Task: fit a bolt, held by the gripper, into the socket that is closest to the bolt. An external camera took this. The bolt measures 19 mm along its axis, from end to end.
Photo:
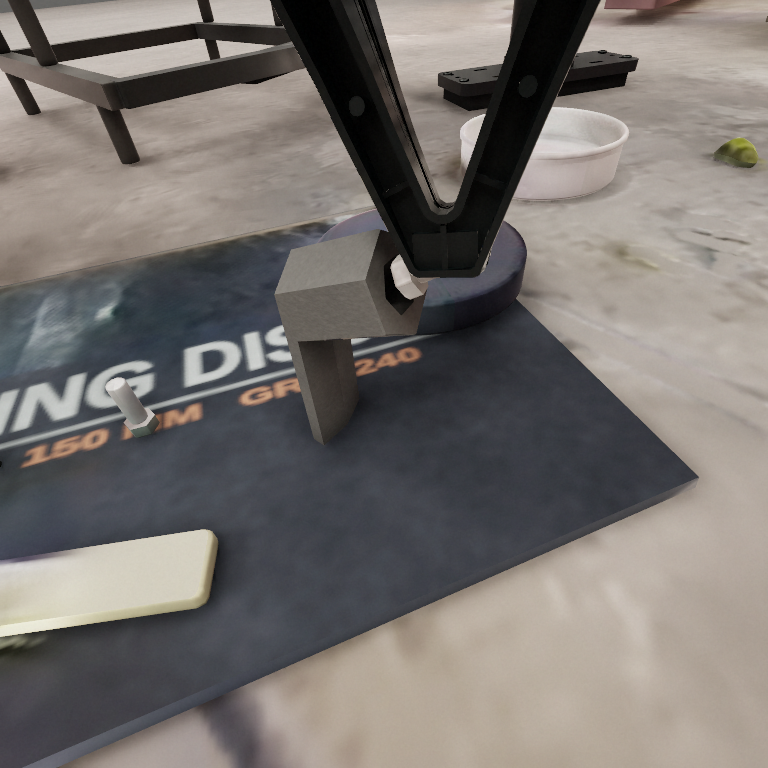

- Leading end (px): (400, 278)
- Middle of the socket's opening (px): (399, 284)
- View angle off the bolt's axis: 67°
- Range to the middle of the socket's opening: 10.3 cm
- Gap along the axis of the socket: 3.9 mm
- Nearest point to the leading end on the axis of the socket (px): (414, 282)
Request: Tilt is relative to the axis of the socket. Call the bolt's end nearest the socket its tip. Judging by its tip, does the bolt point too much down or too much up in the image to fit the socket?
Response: down
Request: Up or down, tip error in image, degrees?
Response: Down 12°
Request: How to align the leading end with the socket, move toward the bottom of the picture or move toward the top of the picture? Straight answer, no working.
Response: Down
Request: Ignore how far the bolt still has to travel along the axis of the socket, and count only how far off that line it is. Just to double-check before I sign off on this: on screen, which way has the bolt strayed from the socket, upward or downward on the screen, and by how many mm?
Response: Upward, 1.2 mm
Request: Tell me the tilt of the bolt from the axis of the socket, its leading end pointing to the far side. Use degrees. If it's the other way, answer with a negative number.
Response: -8
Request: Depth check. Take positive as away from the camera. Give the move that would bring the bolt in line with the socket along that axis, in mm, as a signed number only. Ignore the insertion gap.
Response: +5.2
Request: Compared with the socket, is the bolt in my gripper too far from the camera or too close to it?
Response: It's too close to the camera.
